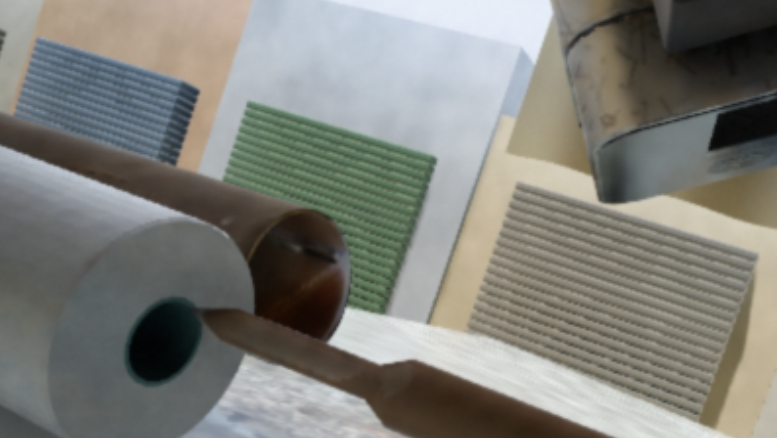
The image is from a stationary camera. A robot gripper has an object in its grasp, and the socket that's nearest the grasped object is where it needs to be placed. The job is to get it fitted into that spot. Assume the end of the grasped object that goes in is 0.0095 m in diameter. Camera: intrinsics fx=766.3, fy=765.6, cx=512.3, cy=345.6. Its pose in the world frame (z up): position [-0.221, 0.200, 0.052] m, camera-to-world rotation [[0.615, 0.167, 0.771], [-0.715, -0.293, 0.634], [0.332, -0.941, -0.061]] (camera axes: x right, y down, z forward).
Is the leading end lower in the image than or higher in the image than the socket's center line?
higher
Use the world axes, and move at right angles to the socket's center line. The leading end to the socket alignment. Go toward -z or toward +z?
-z
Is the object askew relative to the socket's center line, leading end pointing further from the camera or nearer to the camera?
nearer
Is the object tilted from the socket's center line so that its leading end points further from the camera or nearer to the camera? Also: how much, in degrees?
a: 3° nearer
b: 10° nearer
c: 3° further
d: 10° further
b
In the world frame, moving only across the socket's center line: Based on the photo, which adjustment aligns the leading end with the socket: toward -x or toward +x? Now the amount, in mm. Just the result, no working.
-x, 0.2 mm
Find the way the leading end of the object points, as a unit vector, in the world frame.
[-0.51, 0.86, 0.02]
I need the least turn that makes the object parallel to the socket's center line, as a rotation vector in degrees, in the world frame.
[-1, 0, -11]
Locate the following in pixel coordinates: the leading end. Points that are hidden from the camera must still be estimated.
[185, 307]
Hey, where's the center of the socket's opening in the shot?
[165, 341]
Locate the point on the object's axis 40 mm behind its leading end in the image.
[458, 416]
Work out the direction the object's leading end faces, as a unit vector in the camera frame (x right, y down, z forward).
[-0.92, -0.35, 0.15]
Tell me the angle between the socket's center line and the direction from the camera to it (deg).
48°
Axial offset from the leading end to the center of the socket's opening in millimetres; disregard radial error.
1.3 mm
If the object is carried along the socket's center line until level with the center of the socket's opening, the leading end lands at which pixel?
[178, 304]
